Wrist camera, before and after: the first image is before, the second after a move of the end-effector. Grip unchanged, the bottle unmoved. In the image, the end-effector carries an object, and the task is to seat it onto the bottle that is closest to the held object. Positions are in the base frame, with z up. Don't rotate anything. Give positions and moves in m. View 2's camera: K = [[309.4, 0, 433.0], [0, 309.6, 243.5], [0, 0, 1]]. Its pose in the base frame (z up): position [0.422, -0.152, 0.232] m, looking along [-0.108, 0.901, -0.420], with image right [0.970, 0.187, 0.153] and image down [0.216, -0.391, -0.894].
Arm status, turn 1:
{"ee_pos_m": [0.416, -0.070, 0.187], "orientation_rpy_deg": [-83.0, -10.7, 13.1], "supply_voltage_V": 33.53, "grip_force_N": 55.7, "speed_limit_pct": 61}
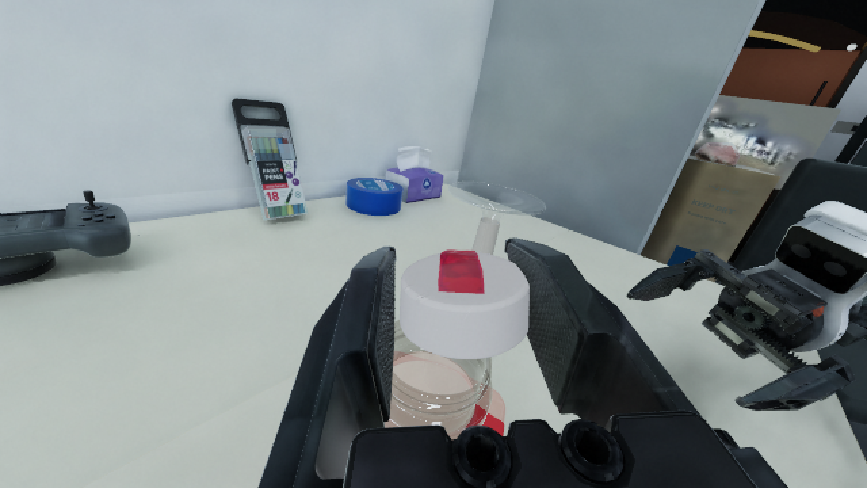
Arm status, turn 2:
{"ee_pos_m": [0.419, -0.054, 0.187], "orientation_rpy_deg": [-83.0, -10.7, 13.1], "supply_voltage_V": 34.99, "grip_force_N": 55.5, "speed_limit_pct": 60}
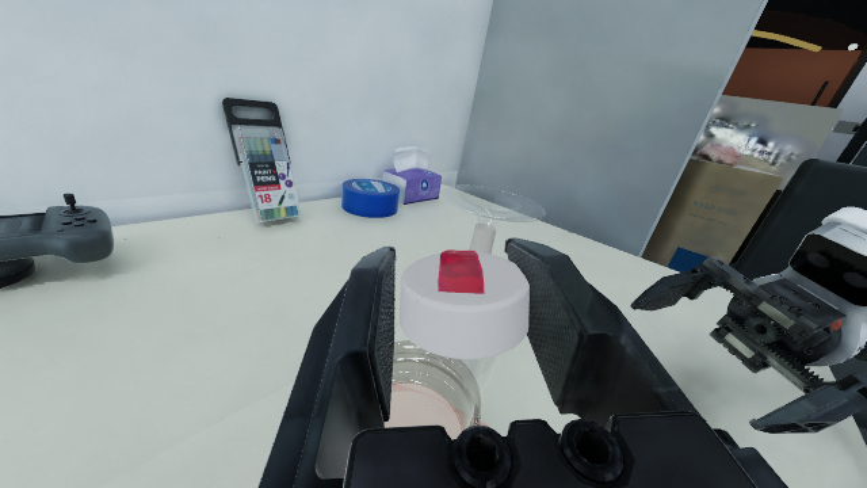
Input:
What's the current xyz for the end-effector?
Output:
[0.419, -0.054, 0.187]

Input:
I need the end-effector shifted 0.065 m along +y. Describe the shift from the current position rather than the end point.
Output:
[0.000, 0.065, 0.000]

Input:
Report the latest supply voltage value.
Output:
34.99 V

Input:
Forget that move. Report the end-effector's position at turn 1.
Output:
[0.416, -0.070, 0.187]
